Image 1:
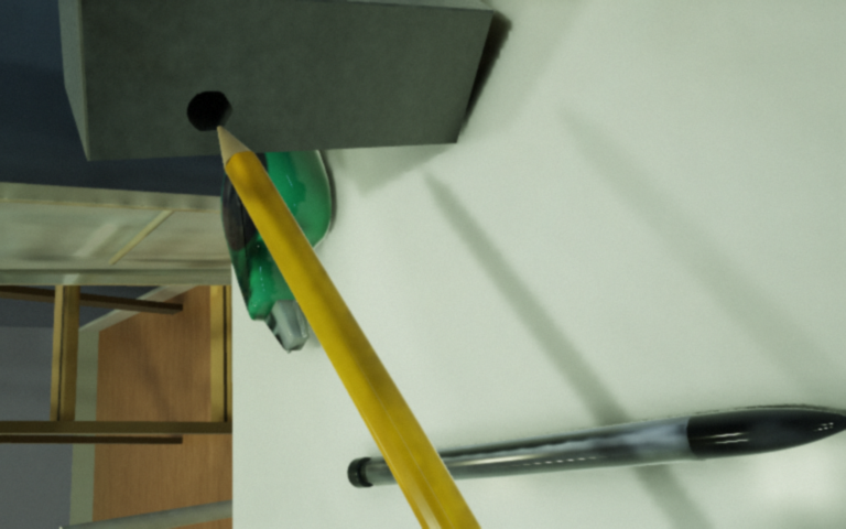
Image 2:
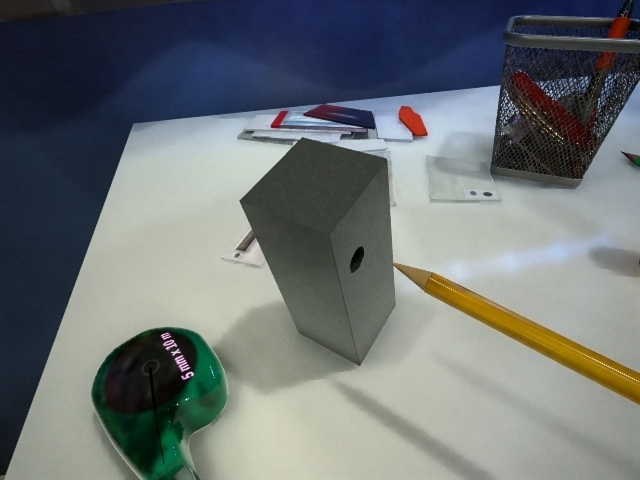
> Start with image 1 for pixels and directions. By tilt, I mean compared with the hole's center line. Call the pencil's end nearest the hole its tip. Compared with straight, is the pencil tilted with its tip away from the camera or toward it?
It's tilted with its tip toward the camera.

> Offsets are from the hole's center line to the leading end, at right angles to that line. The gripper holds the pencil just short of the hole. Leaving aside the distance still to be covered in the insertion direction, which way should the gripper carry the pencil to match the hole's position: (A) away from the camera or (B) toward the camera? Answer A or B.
A

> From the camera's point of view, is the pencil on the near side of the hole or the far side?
The near side.

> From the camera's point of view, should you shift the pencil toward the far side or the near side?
The far side
